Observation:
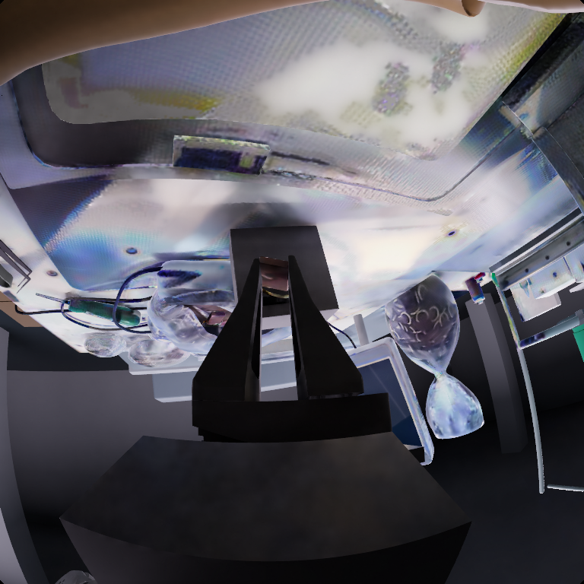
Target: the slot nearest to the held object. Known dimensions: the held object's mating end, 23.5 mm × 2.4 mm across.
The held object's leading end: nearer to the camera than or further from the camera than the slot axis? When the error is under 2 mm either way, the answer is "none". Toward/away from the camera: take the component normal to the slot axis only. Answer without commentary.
Further
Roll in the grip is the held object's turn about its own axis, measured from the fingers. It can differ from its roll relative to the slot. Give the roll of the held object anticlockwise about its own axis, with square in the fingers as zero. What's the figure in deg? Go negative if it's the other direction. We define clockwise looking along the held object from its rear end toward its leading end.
-14
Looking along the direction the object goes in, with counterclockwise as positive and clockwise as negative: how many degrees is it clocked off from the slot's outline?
-23°
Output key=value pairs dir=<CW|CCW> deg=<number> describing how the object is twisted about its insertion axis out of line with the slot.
dir=CW deg=23
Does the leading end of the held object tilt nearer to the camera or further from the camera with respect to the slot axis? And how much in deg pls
Further, 4°
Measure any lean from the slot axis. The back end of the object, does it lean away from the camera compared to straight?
No
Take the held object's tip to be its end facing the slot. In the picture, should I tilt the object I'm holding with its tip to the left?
Yes
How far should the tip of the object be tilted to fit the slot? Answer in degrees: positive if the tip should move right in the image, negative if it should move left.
-10°
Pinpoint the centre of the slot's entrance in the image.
(270, 300)
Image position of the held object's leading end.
(276, 296)
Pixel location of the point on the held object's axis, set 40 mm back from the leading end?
(274, 268)
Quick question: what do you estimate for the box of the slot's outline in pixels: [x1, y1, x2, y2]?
[249, 294, 290, 306]
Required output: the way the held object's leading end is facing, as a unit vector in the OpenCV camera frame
[-0.02, 0.39, 0.92]
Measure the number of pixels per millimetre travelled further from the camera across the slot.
1.4
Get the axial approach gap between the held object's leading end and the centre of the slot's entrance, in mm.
0.7 mm
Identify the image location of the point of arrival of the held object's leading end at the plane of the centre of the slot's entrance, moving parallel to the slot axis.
(276, 296)
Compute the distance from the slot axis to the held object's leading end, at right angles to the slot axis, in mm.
5.1 mm
